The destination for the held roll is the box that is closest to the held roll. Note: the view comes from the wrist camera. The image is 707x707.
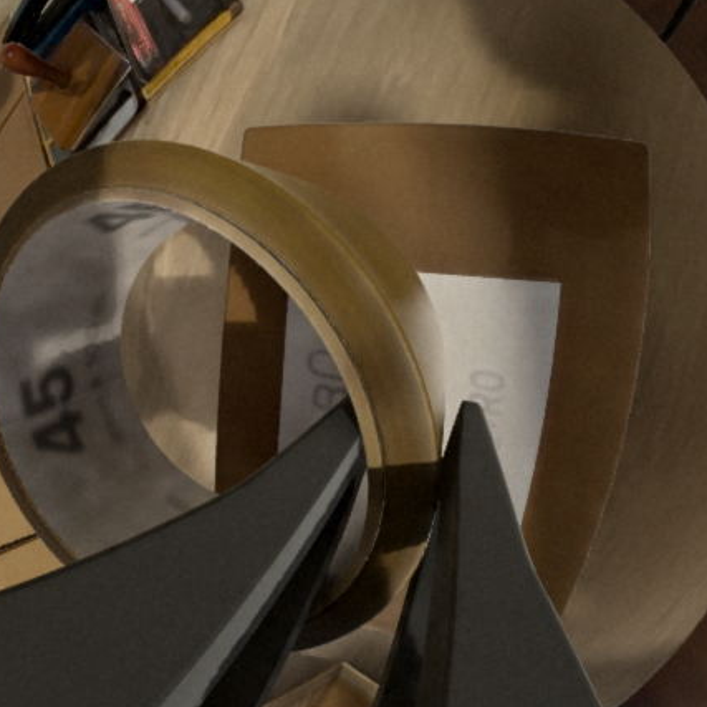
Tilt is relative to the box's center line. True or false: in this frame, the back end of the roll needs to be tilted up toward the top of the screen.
True
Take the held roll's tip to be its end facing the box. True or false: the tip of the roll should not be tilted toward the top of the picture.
True
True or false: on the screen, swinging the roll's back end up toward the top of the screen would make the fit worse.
False
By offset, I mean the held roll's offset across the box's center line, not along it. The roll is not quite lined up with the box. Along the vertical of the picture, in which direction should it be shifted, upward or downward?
Downward
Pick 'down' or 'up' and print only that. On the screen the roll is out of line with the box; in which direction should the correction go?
down
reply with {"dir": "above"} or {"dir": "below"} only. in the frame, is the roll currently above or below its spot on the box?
{"dir": "above"}
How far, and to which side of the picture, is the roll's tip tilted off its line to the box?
5° to the left
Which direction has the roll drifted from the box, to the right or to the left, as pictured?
It has drifted to the left.
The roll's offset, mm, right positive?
-36 mm
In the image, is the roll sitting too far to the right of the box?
No
